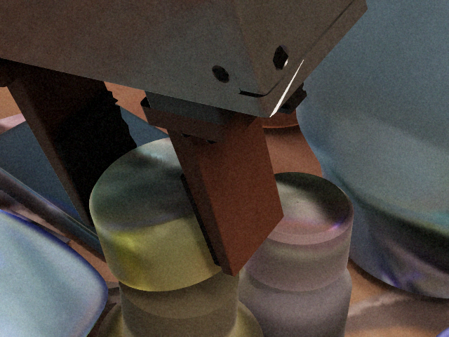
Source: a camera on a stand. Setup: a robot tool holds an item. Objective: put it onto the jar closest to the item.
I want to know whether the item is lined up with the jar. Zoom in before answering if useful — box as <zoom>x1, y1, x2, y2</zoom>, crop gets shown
<zoom>20, 87, 270, 337</zoom>
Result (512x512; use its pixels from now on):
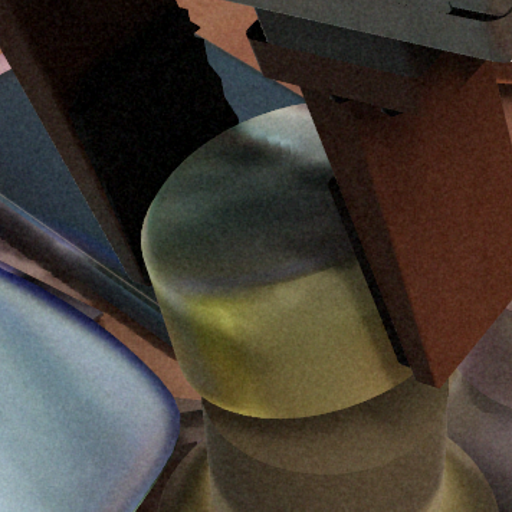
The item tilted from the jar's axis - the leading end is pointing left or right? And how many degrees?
right, 13.5 degrees
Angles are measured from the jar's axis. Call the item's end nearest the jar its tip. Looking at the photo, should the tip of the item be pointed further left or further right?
It should be pointed further left.
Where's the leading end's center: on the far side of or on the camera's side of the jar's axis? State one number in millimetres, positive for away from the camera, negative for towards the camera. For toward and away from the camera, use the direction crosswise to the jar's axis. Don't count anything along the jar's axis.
+8.5
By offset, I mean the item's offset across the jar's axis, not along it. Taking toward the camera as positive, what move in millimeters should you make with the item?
8.5 mm
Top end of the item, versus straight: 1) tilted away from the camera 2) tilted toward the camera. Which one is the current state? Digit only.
1
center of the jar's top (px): (325, 381)
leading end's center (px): (324, 305)
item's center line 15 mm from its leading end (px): (299, 230)
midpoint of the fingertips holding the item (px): (326, 267)
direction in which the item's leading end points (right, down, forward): [0.22, 0.79, 0.58]
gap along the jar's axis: 7.8 mm
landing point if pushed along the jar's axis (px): (325, 343)
